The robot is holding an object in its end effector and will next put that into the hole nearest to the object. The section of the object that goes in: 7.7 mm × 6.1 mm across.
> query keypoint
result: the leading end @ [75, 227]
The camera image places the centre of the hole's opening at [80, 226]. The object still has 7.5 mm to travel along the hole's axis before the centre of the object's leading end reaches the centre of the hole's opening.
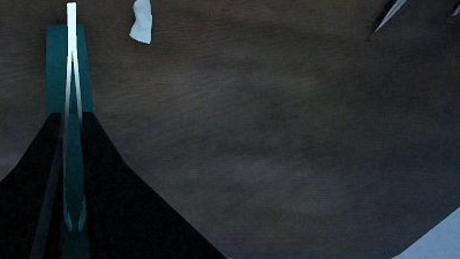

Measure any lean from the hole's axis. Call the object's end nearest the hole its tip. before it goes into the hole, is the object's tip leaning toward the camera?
yes
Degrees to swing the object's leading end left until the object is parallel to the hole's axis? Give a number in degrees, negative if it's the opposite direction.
1
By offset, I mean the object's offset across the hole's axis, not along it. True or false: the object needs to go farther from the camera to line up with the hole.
True
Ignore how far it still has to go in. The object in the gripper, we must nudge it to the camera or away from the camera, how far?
Away from the camera, 4.1 mm.
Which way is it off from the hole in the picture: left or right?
Left
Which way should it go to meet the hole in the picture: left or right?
Right
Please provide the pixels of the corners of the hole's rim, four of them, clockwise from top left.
[65, 215], [93, 213], [95, 238], [66, 240]
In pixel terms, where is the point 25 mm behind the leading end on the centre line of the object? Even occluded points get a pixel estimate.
[74, 173]
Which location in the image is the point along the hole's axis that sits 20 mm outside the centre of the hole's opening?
[80, 194]
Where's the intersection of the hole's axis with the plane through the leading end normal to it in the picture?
[80, 215]
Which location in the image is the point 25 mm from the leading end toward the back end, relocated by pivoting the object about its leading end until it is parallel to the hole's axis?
[75, 183]
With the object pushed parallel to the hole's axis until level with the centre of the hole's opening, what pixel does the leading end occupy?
[75, 239]
